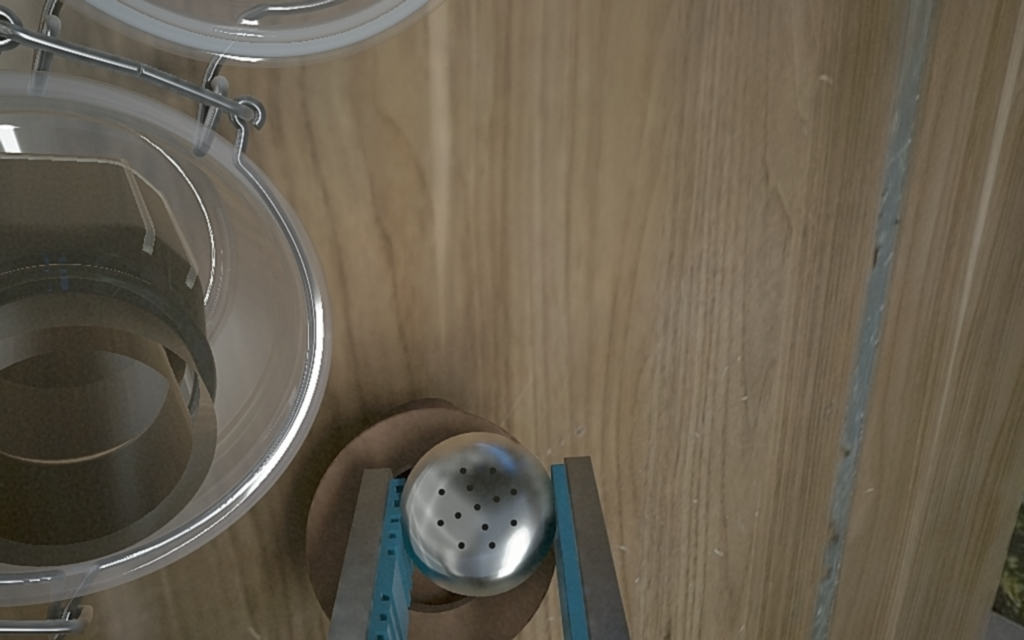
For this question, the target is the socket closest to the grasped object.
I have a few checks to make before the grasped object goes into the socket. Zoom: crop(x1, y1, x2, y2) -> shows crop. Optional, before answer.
crop(190, 170, 660, 640)
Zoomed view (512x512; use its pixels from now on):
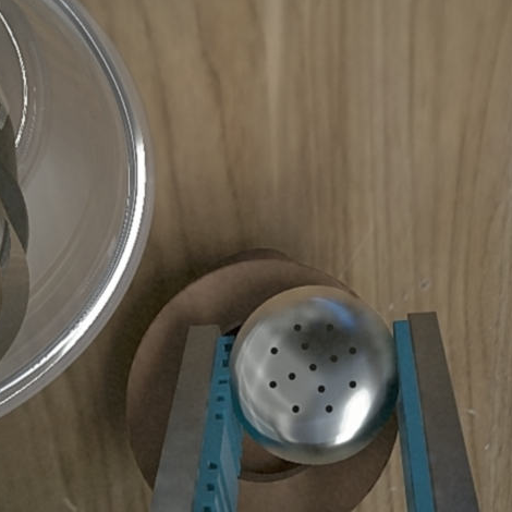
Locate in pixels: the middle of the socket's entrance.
[264, 396]
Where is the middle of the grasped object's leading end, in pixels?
[317, 379]
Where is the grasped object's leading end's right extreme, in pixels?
[396, 379]
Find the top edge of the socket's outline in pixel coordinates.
[267, 315]
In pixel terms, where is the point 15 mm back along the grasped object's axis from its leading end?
[314, 371]
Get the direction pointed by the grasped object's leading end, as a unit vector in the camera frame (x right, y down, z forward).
[0.00, 0.38, 0.93]
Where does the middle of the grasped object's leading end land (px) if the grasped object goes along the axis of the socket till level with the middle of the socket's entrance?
[317, 378]
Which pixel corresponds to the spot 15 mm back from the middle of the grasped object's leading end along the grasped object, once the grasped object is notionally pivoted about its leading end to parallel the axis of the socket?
[317, 381]
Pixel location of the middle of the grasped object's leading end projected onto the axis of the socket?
[262, 398]
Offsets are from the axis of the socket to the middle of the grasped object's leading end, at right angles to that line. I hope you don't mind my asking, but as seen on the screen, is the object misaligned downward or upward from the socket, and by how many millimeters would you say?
Upward, 3.8 mm
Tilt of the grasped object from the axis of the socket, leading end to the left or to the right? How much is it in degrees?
Right, 2°
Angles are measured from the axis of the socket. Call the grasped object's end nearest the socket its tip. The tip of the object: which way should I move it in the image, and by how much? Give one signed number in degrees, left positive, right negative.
2°
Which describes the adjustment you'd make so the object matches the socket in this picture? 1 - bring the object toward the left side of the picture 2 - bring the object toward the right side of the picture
1
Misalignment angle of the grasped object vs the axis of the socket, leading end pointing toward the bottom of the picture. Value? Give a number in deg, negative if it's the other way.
8
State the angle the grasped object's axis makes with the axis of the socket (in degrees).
8°
